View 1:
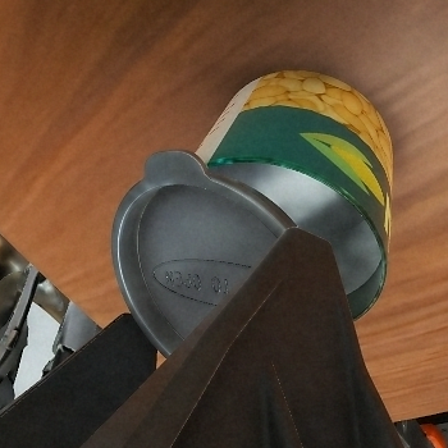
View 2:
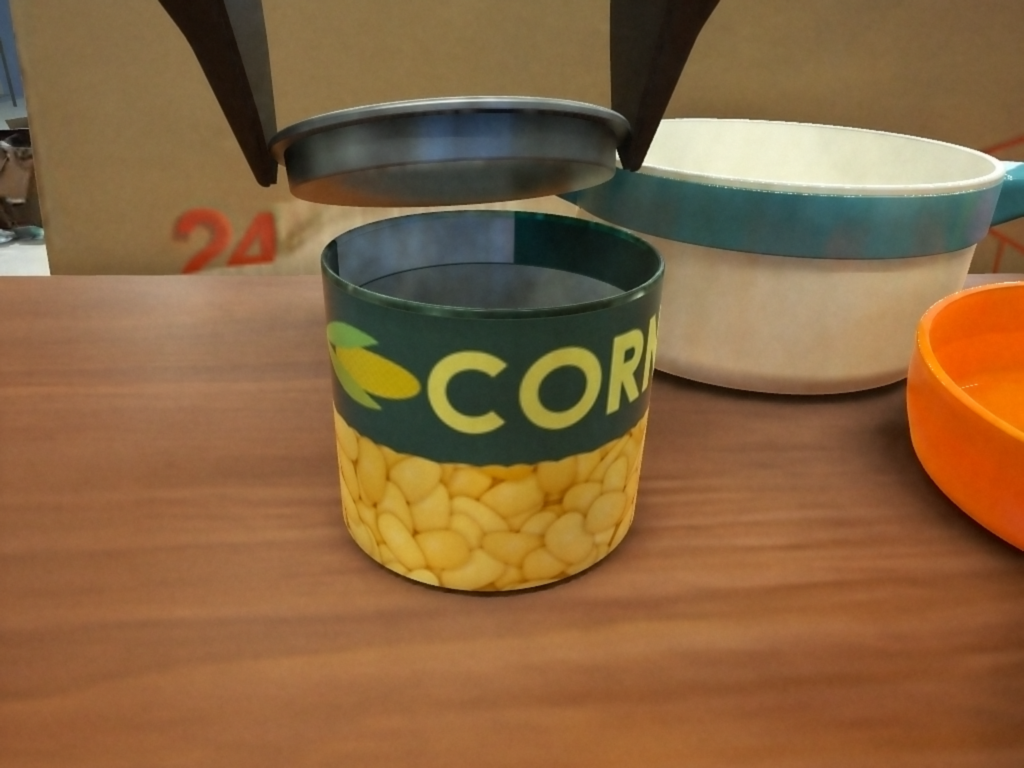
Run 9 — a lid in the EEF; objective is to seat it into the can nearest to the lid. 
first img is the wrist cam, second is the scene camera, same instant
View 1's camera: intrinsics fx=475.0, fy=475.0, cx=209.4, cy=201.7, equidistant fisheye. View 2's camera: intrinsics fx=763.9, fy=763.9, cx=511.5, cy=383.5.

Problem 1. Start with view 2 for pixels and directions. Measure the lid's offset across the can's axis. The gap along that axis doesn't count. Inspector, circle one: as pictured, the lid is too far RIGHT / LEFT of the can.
Left

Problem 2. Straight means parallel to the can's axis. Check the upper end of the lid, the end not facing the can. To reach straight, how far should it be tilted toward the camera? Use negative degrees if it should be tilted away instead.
19°

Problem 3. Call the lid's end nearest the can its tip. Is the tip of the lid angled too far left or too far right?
Too far right

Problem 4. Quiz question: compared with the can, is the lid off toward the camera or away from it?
Away from it
